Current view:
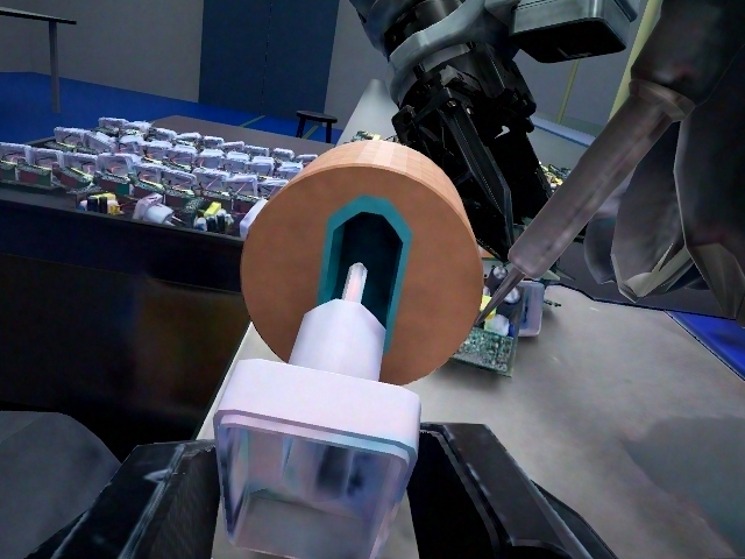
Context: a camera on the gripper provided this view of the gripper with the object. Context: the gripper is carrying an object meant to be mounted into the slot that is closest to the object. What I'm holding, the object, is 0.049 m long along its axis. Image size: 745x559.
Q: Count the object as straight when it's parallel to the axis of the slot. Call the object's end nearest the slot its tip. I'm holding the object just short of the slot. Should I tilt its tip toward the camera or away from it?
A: Away from the camera.

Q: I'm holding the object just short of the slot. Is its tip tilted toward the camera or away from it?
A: Toward the camera.

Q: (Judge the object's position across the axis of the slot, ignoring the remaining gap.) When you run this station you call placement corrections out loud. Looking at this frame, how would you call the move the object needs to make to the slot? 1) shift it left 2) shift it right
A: 2

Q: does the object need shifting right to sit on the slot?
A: yes

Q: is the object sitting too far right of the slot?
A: no
